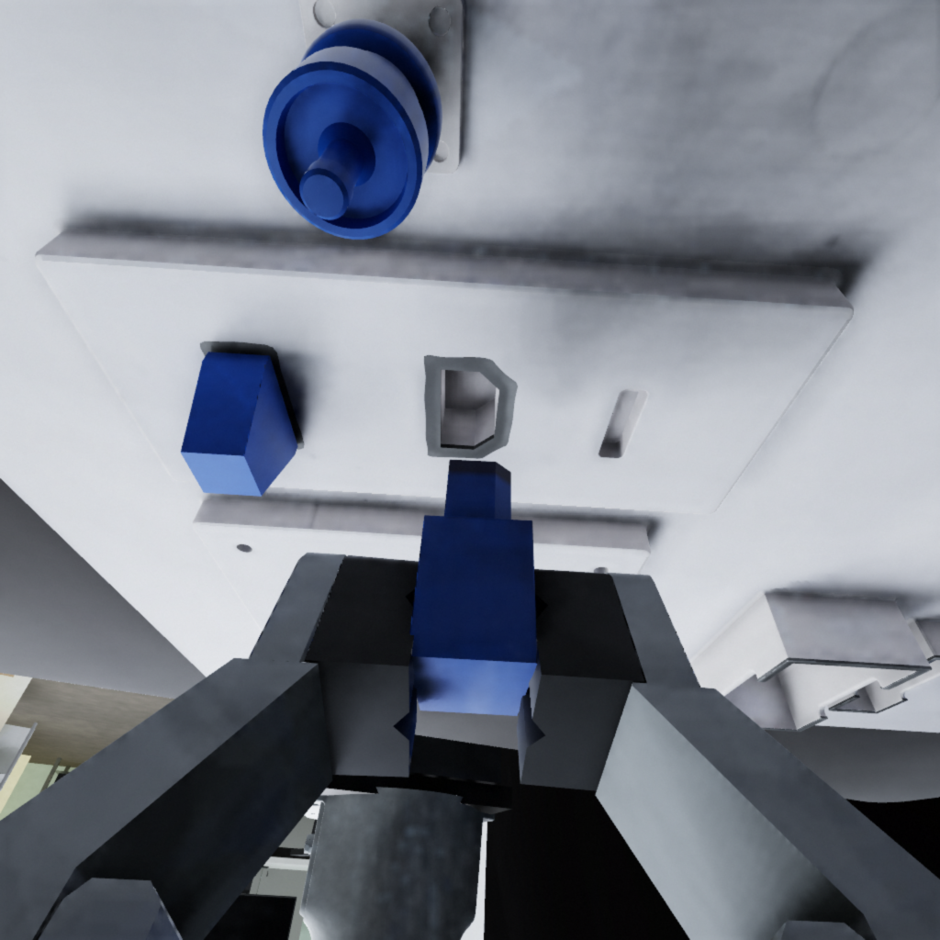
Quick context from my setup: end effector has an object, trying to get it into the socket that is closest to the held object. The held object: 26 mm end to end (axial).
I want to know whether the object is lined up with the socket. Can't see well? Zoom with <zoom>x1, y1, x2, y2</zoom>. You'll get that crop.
<zoom>200, 240, 710, 750</zoom>
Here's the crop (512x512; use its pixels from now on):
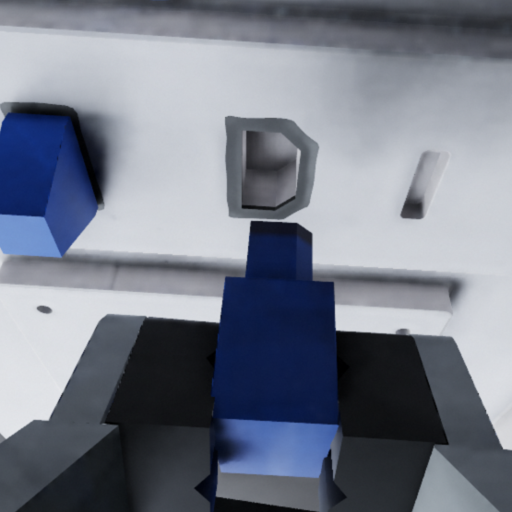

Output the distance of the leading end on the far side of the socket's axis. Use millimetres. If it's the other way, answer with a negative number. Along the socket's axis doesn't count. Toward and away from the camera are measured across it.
-4.1

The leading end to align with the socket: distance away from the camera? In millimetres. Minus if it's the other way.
4.1

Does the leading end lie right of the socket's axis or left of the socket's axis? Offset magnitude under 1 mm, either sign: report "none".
Right

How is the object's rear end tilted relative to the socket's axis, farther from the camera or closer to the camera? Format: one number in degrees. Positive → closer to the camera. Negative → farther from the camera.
-2

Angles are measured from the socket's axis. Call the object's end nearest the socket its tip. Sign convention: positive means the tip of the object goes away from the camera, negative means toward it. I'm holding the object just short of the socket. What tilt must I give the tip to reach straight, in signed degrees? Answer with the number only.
2
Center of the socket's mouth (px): (269, 174)
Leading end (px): (280, 258)
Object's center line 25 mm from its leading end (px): (271, 443)
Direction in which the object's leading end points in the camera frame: [0.05, -0.78, 0.62]
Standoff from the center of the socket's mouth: 21.6 mm
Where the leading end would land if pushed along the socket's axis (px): (284, 157)
